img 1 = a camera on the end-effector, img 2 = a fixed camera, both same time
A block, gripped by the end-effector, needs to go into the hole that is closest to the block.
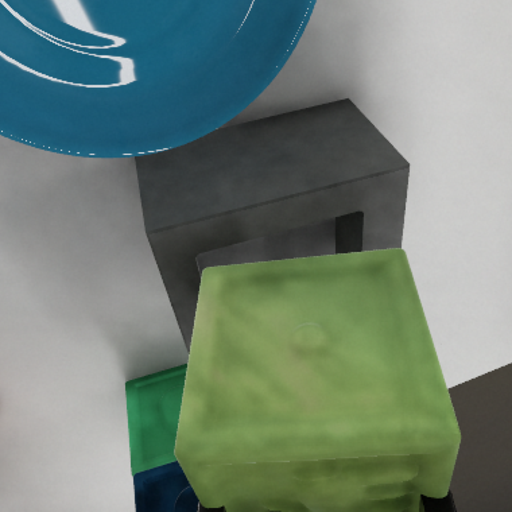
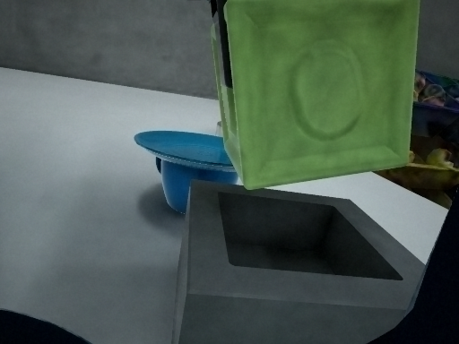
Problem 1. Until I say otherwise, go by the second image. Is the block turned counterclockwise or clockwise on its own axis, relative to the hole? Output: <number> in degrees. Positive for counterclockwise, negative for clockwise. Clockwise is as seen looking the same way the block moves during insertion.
+2
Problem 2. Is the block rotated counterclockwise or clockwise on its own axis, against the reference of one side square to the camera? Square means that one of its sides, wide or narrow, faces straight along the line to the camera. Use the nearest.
Counterclockwise
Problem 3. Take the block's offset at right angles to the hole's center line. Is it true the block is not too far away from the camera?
No
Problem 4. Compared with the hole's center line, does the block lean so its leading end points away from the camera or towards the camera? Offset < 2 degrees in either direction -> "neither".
Away
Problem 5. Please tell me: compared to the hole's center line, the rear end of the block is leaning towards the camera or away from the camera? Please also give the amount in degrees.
Towards, 5 degrees
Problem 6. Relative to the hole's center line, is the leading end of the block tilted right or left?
Right
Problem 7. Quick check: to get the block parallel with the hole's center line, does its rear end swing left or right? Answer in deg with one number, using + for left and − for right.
-15
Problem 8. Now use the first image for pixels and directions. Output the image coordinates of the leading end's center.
(308, 319)
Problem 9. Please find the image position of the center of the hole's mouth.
(287, 290)
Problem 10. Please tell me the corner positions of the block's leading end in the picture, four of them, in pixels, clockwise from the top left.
(200, 264), (404, 244), (398, 366), (236, 377)
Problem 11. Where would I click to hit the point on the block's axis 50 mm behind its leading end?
(320, 491)
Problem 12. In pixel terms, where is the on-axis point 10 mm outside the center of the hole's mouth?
(295, 311)
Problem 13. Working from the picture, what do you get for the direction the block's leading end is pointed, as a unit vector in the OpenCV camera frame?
[0.03, -0.66, 0.75]
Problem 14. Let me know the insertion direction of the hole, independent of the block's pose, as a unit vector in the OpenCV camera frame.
[-0.25, -0.63, 0.74]
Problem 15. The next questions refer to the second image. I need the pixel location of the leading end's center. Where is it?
(300, 157)
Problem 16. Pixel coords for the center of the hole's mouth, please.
(294, 228)
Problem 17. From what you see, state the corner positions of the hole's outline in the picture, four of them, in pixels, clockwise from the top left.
(216, 191), (333, 205), (407, 281), (229, 265)
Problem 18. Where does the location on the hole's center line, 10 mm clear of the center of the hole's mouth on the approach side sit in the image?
(301, 204)
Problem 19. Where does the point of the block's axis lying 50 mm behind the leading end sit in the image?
(295, 18)
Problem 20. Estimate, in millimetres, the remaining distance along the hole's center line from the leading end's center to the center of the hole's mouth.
24.5 mm
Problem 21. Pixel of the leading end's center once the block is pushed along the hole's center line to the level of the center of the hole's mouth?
(286, 213)
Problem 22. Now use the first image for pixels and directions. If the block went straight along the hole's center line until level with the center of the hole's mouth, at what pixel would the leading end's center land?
(285, 266)
